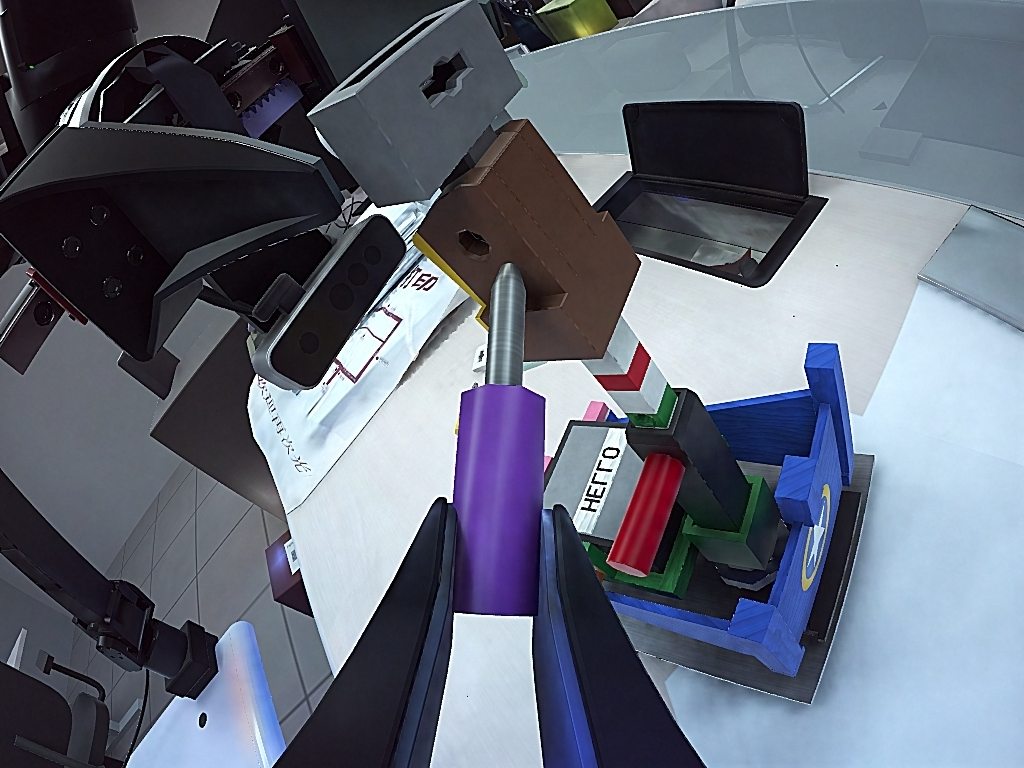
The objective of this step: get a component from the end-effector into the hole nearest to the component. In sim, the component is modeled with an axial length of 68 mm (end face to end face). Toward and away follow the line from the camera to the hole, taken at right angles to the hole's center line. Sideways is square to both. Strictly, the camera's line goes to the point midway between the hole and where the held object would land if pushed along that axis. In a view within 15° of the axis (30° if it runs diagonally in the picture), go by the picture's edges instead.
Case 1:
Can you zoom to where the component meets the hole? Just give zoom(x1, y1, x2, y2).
zoom(390, 190, 640, 440)
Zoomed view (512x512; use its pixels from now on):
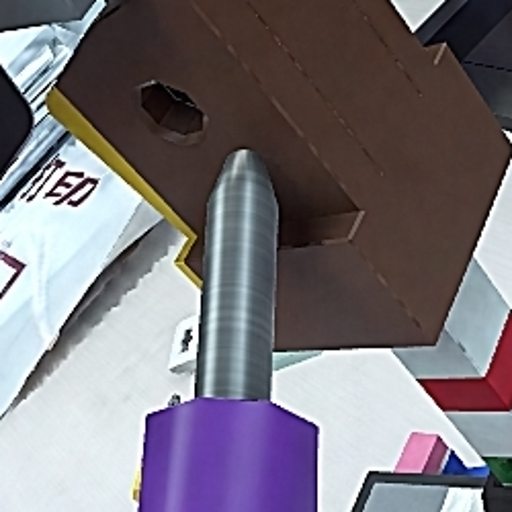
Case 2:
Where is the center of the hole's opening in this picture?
(168, 113)
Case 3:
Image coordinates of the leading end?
(245, 158)
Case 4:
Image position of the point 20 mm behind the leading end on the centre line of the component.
(236, 331)
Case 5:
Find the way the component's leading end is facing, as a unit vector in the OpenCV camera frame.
[0.04, -0.91, 0.41]
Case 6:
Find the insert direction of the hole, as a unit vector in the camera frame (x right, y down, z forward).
[0.41, -0.82, 0.40]
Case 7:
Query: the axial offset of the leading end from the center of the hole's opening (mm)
2.2
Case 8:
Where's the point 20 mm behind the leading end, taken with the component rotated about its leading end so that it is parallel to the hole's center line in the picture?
(157, 312)
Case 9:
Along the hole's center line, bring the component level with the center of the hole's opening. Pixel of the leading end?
(254, 143)
